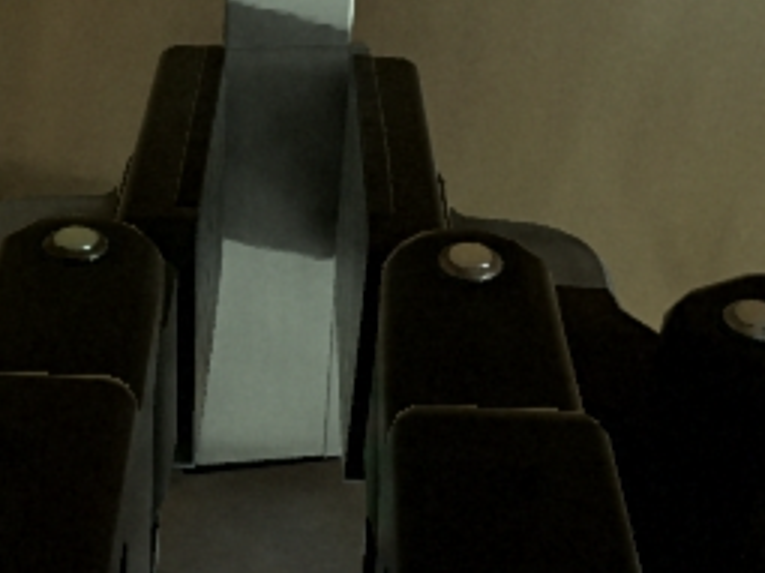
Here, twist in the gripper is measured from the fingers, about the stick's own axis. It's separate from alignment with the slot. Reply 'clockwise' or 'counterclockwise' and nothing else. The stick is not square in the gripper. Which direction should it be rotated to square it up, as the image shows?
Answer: clockwise
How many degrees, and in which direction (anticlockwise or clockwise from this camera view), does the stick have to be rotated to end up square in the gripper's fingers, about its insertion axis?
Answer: 13°, clockwise
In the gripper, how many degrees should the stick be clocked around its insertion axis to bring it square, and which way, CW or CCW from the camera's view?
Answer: 13° CW
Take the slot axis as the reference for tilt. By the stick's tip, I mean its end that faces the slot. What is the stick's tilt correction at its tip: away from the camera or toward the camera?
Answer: The tip needs 3° away from the camera.
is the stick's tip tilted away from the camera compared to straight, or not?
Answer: no
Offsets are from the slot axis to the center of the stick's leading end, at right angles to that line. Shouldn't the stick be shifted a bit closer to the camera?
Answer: No
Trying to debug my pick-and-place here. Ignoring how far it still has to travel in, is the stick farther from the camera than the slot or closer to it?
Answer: Closer
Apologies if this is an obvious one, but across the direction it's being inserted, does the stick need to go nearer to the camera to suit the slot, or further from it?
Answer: further
